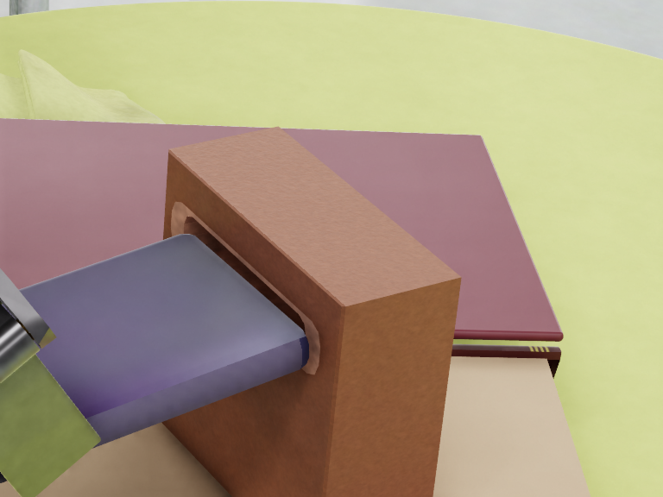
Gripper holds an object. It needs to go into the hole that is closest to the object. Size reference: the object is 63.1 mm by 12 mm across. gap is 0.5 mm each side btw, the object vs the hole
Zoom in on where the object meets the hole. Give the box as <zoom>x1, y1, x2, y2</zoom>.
<zoom>0, 90, 380, 470</zoom>
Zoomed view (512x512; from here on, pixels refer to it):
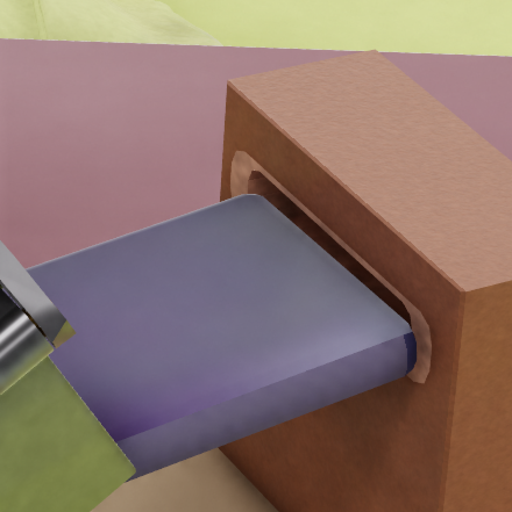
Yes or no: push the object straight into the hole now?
No. Swing the object's back end 5.6° up in the image and 3.3° closer to the camera, pivoting on its leading end. Move the object 3.2 mm up in the image and 6.5 mm farther from the camera. Then push it straight in.
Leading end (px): (339,276)
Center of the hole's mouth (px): (326,263)
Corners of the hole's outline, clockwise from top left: (249,162), (413,312), (408,370), (245,217)
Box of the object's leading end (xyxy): [262, 194, 422, 364]
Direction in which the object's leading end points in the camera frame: [0.84, -0.30, 0.45]
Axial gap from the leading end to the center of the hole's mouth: 1.3 mm
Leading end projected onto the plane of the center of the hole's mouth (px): (345,274)
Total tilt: 6.5°
